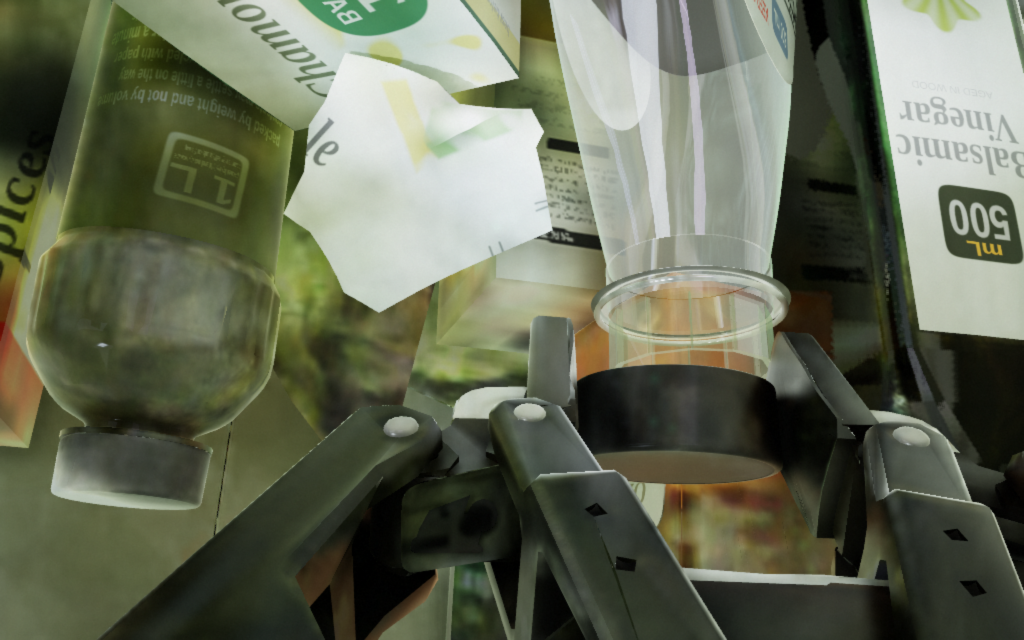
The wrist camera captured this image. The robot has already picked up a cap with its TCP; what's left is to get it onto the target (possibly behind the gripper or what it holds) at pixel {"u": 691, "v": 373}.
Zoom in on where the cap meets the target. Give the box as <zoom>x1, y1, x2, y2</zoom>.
<zoom>410, 170, 850, 610</zoom>
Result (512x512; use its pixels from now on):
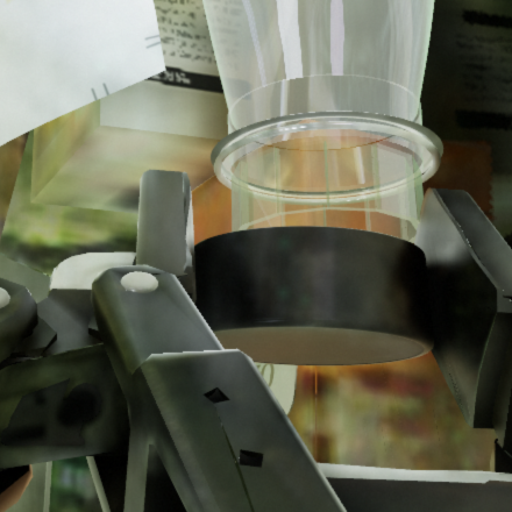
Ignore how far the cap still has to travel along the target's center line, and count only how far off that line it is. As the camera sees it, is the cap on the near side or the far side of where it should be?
the near side
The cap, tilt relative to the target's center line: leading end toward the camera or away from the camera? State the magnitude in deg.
Toward, 2°
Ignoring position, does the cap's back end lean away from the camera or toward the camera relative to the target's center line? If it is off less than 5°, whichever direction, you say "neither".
neither
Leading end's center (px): [303, 255]
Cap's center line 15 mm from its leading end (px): [305, 347]
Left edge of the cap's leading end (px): [188, 256]
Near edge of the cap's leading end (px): [301, 224]
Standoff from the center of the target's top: 6.3 mm
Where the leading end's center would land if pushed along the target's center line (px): [302, 219]
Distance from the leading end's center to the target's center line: 11.5 mm
